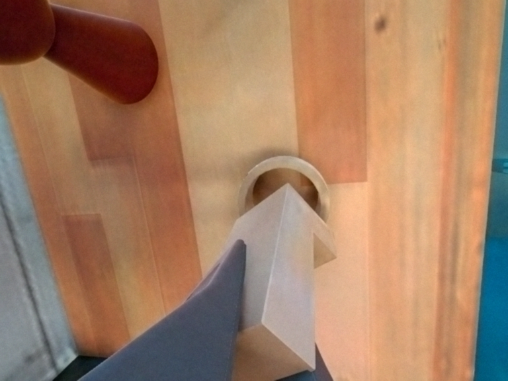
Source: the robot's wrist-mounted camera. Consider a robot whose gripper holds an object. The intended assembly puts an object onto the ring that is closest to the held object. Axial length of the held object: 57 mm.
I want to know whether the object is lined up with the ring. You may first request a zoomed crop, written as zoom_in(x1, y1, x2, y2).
zoom_in(160, 71, 470, 381)
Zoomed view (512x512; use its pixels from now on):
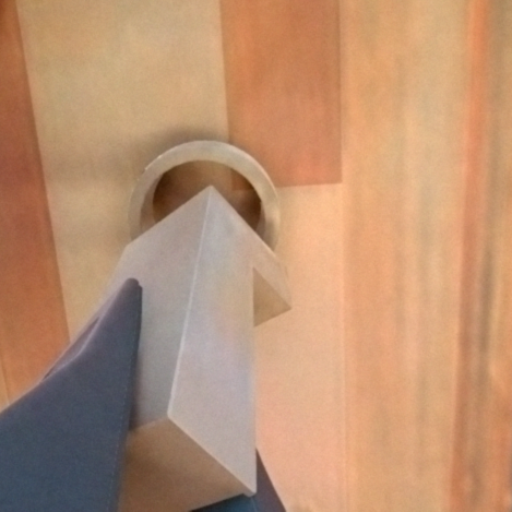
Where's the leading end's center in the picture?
x=203, y=256
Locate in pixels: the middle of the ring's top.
x=201, y=222
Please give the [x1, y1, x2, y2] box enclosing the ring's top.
[127, 144, 281, 293]
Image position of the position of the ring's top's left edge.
x=127, y=203
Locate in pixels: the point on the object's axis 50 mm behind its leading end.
x=168, y=459
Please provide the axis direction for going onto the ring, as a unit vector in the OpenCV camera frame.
[0.19, -0.21, 0.96]
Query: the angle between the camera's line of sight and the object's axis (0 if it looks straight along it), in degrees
36.0°
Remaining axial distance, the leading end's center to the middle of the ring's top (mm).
5.3 mm
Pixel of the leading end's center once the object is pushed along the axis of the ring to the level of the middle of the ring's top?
x=204, y=249
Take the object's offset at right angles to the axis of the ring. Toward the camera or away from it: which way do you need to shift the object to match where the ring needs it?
Toward
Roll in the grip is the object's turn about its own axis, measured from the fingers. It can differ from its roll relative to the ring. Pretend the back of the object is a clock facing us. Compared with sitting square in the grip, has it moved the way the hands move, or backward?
It has moved the way the hands move, 6.6°.
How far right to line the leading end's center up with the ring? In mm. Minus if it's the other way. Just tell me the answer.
-2.6
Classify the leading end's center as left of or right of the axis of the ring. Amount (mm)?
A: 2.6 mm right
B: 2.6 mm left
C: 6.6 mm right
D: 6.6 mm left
A
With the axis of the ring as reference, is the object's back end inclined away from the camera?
Yes
